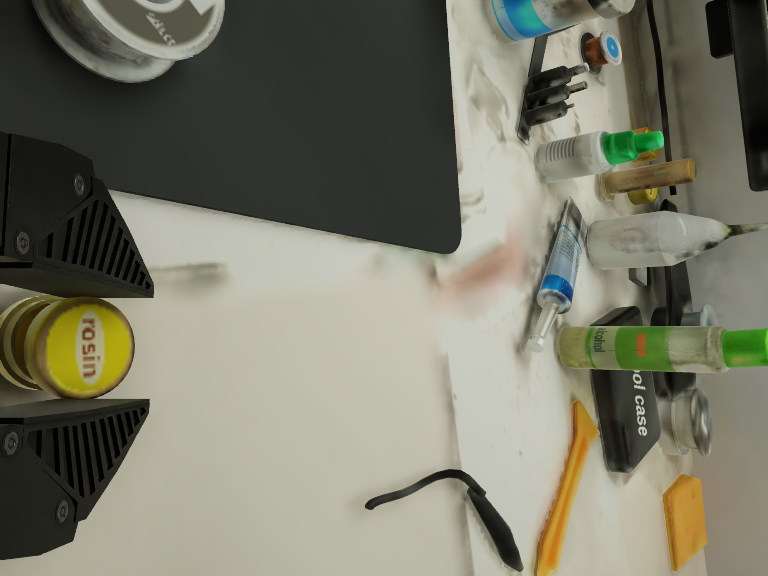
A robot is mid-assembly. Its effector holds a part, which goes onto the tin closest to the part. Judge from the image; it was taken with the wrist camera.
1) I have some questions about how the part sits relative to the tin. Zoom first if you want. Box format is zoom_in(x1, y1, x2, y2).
zoom_in(0, 270, 190, 460)
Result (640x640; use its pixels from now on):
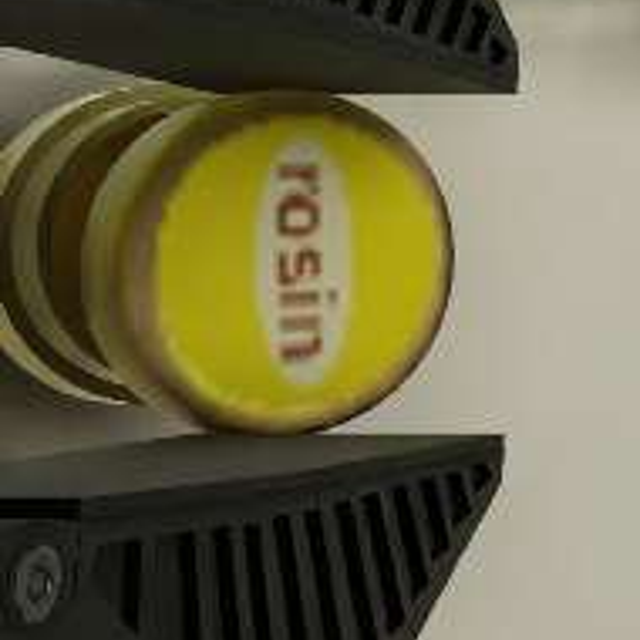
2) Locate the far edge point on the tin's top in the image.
[338, 233]
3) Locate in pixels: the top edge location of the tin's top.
[189, 95]
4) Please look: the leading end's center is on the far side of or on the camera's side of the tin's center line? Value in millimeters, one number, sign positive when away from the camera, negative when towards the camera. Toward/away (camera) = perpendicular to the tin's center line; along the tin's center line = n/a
0
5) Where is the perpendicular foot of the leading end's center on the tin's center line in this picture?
[254, 237]
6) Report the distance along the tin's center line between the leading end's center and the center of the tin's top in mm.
13 mm
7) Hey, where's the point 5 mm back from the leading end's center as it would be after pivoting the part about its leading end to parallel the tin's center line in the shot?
[281, 261]
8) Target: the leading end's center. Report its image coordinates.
[256, 262]
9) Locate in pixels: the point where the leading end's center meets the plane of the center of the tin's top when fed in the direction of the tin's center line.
[197, 265]
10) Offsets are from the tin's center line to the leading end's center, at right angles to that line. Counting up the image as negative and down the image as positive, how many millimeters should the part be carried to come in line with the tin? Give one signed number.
-2 mm
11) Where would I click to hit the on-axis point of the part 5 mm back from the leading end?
[284, 262]
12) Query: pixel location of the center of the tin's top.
[194, 241]
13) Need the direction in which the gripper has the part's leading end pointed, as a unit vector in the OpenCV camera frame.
[-0.77, 0.06, 0.63]
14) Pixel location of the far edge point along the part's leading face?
[415, 252]
